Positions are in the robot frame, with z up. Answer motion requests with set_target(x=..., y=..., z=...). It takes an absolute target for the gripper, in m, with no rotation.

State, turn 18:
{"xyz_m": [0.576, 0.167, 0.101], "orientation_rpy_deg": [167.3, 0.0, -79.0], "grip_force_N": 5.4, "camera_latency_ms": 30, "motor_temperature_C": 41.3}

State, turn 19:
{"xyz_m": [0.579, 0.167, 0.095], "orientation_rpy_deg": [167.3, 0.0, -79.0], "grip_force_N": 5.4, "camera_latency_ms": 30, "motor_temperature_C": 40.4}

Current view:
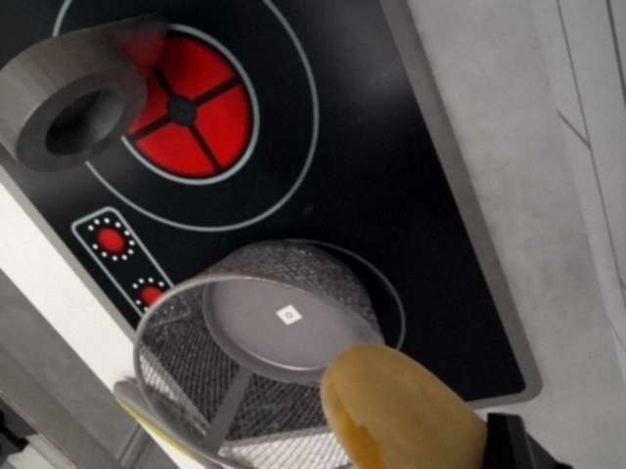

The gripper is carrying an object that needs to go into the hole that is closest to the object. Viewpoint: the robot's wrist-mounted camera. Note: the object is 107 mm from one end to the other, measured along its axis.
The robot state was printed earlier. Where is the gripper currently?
[0.579, 0.167, 0.095]

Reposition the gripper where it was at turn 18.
set_target(x=0.576, y=0.167, z=0.101)

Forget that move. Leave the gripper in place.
set_target(x=0.579, y=0.167, z=0.095)
